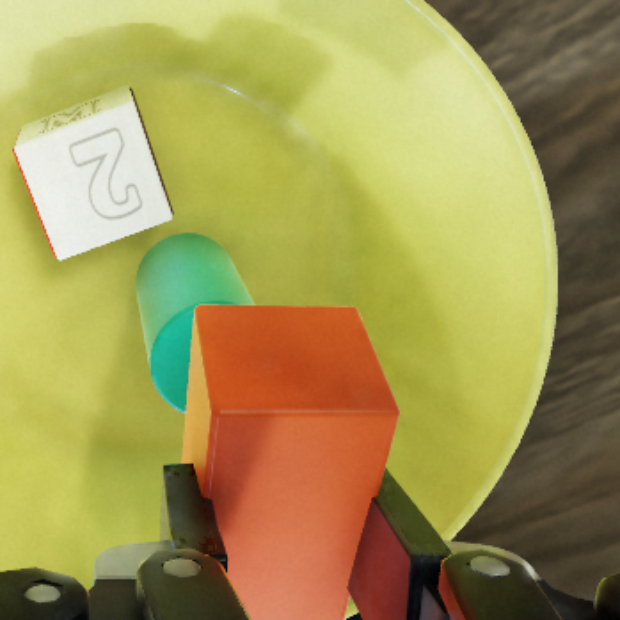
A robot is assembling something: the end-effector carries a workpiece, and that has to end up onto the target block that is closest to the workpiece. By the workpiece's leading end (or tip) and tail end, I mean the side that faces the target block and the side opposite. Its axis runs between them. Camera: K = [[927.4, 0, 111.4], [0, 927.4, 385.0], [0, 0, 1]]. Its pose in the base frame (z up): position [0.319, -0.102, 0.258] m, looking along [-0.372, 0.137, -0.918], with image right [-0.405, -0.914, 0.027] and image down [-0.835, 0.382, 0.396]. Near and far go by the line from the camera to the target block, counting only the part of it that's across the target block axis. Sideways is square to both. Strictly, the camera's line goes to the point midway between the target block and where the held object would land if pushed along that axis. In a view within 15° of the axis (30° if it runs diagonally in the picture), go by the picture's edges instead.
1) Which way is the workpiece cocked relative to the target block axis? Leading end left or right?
right
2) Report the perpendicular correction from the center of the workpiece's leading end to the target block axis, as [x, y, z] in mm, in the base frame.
[3.4, 3.5, 0.0]
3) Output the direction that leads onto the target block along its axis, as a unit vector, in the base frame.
[0.00, 0.00, -1.00]
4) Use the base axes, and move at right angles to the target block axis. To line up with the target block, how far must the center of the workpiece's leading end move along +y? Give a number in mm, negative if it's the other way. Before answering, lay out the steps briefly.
Move right ≈ -3.7 mm, along [-0.05, -1.00, 0.00]
Move to the far side ≈ -3.3 mm, along [-1.00, 0.05, 0.00]
y: -3.7 × -1.0 + -3.3 × 0.05 = 3.5 mm
=> 3.5
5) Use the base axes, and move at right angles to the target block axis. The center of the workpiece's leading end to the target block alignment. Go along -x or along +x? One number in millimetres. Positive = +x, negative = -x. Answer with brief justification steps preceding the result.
Move right ≈ -3.7 mm, along [-0.05, -1.00, 0.00]
Move to the far side ≈ -3.3 mm, along [-1.00, 0.05, 0.00]
x: -3.7 × -0.05 + -3.3 × -1.0 = 3.5 mm
=> 3.5
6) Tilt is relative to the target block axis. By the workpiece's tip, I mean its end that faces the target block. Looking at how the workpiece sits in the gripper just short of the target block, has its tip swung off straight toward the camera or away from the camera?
Its tip has swung 14° toward the camera.
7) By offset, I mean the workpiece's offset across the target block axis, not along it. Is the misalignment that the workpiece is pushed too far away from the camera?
Yes
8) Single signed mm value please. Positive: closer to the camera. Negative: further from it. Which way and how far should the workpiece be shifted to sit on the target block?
3.3
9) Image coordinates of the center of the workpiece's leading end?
(257, 430)
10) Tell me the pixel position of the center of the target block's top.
(213, 362)
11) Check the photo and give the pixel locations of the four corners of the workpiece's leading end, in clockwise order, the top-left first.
(193, 301), (358, 302), (308, 535), (174, 535)
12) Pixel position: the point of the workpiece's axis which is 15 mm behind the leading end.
(268, 485)
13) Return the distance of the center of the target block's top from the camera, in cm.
21.0 cm
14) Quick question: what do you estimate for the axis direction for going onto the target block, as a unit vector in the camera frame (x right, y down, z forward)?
[-0.03, -0.40, 0.92]
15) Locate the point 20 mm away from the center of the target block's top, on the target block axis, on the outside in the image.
(225, 399)
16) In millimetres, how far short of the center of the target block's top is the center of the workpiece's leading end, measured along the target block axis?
31.3 mm
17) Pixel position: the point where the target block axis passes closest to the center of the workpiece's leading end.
(233, 423)
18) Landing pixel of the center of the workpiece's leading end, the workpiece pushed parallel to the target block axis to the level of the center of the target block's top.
(233, 369)
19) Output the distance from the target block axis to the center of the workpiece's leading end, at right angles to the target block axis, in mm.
4.9 mm
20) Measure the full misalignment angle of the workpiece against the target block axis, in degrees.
15 degrees
